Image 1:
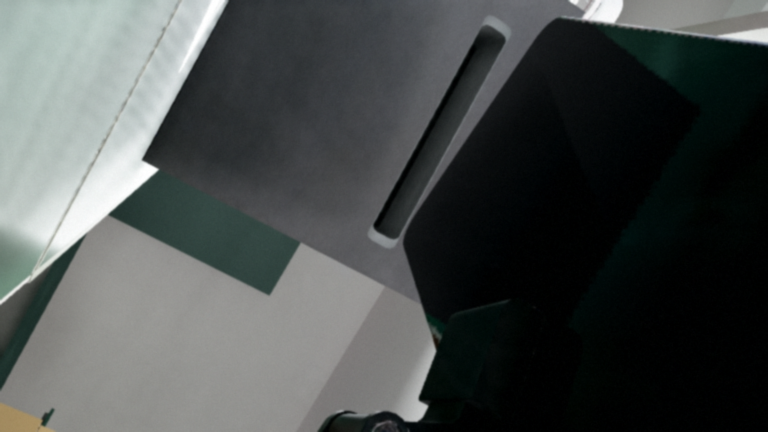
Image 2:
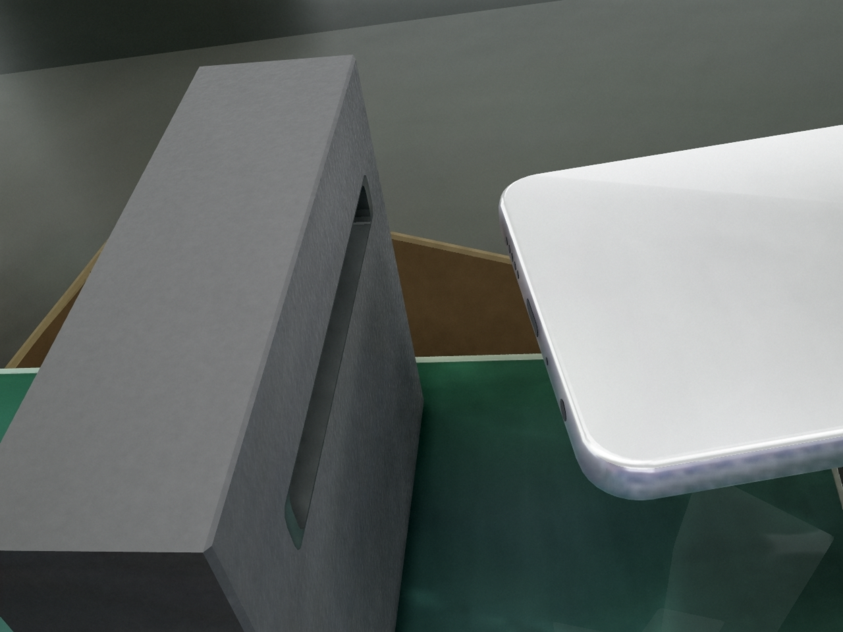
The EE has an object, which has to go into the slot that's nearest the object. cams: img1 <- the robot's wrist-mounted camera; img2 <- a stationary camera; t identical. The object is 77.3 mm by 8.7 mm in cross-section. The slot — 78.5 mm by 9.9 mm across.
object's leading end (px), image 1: (483, 137)
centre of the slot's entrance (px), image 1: (439, 132)
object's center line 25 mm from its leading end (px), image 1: (504, 157)
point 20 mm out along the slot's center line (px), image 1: (459, 133)
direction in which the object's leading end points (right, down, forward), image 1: [-0.09, -0.31, 0.95]
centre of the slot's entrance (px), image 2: (337, 332)
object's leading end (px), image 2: (532, 319)
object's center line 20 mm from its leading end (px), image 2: (646, 300)
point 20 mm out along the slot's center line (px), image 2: (448, 329)
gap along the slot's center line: 35 mm
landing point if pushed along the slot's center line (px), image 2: (334, 325)
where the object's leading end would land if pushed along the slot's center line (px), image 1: (445, 134)
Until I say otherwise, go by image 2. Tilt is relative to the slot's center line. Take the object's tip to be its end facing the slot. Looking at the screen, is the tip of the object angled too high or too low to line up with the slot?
Too low
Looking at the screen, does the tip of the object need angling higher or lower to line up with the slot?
Higher
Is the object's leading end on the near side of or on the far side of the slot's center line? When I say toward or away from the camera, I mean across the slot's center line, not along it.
near side
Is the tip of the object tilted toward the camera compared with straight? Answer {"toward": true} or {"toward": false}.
{"toward": true}
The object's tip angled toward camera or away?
toward
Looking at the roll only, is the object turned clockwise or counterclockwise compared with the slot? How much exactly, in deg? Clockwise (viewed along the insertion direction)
2° clockwise
